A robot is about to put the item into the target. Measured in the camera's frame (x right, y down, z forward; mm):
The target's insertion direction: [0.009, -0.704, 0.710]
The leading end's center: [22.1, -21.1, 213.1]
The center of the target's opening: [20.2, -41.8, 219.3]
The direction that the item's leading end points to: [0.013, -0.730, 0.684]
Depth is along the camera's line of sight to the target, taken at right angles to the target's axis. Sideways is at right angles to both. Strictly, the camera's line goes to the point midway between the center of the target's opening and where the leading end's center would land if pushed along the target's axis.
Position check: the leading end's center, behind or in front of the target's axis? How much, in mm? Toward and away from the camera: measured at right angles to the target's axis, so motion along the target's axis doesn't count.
Behind, 10.5 mm

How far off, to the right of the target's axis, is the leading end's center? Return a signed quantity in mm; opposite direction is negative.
0.5

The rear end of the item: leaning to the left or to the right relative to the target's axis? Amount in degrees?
Left, 1°

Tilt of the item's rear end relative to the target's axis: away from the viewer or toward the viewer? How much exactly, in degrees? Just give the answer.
Away, 2°
